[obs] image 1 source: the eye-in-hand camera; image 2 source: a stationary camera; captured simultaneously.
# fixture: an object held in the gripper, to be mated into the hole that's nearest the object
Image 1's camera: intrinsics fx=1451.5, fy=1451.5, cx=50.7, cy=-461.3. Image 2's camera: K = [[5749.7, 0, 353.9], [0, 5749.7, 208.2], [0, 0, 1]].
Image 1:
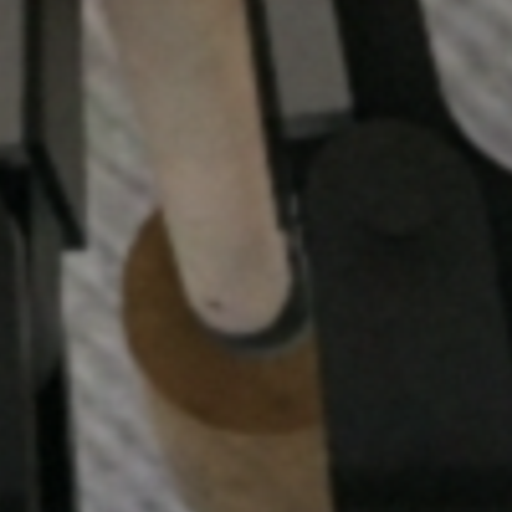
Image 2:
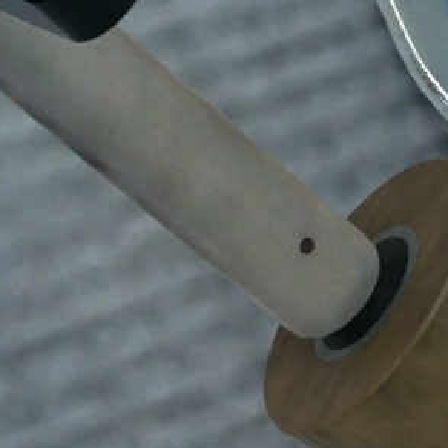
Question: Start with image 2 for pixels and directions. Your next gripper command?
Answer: Swing the object's tail end 5° toward the bottom of the picture and 7° to the far side, pivoting on its leading end. Shift the object 1.9 mm toward the top of the picture and 1.7 mm to the far side. Then guide it straight in.
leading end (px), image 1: [238, 282]
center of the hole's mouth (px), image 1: [256, 290]
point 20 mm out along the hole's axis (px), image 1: [244, 218]
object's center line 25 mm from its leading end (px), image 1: [223, 217]
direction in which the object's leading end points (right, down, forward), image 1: [0.17, 0.71, 0.68]
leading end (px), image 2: [342, 295]
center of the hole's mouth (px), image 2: [365, 293]
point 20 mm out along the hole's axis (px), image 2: [245, 212]
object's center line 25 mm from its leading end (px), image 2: [210, 185]
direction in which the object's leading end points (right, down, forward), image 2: [0.66, 0.56, 0.49]
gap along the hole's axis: 3.2 mm
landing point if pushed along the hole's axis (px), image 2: [361, 308]
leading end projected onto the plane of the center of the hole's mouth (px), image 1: [240, 293]
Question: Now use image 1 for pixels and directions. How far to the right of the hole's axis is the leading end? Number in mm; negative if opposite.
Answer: -2.5
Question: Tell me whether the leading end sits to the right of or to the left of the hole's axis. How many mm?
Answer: 2.5 mm left
